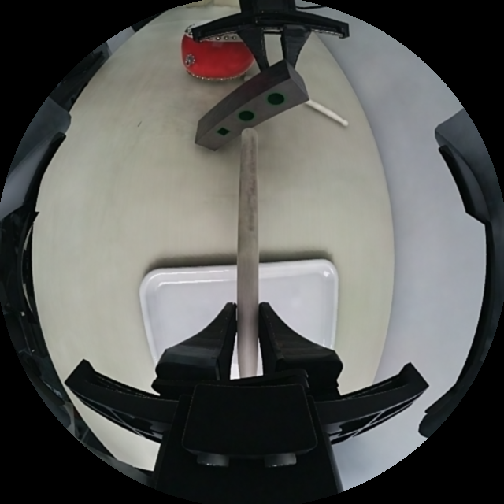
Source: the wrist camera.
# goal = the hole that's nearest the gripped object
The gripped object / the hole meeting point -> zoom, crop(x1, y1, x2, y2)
crop(200, 100, 300, 200)
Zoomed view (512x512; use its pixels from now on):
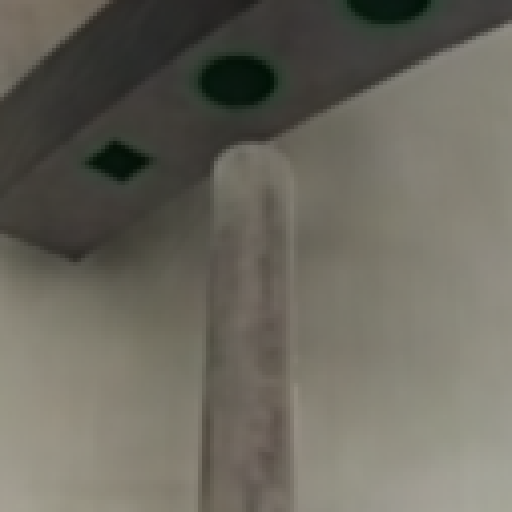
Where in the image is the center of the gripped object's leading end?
(252, 164)
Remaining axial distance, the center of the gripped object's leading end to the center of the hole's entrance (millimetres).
26 mm
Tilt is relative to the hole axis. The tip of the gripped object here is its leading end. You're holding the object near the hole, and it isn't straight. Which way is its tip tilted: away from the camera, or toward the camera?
away
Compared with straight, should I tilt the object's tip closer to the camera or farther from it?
Closer to the camera.
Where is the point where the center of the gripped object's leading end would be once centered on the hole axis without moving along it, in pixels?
(236, 172)
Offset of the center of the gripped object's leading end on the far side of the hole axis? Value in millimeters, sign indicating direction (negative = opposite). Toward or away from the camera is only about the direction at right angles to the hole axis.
-3
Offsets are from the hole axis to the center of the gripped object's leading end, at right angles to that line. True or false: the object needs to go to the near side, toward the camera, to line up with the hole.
False
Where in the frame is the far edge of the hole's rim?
(237, 106)
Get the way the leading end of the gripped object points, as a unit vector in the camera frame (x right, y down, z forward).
[0.00, -0.98, 0.18]
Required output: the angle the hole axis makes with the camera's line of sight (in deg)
45
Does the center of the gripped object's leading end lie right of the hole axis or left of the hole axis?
right
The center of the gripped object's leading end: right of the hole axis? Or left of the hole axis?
right
